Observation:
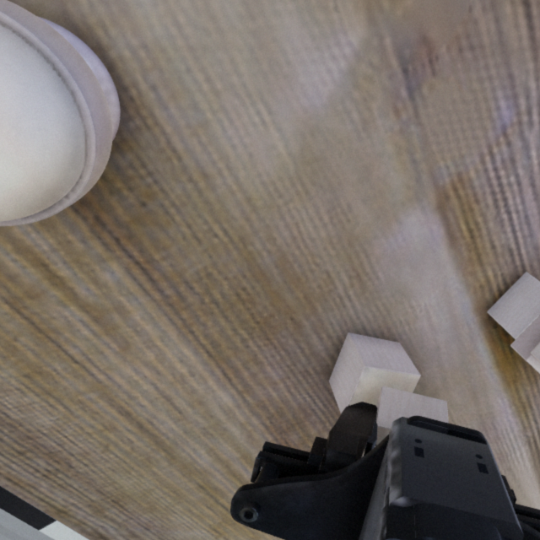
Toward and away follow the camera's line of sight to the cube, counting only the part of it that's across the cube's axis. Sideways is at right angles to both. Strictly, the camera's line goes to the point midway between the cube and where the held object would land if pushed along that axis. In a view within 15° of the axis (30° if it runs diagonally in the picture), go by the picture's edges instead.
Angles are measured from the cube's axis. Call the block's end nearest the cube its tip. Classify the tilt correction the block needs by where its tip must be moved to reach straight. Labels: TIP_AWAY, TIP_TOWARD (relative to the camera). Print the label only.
TIP_TOWARD
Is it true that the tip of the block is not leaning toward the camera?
Yes
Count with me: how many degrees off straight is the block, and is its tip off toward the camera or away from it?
14 degrees, away from the camera.
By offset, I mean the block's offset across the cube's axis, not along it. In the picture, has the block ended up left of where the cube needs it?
No
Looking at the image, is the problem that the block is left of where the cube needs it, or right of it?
It's right of it.
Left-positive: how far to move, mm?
5.4 mm
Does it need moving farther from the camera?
No.
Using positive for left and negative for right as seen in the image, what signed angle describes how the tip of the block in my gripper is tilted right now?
-19°
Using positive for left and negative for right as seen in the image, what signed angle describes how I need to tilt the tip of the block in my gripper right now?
19°
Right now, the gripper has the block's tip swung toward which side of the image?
Right
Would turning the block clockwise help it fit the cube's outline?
Yes.
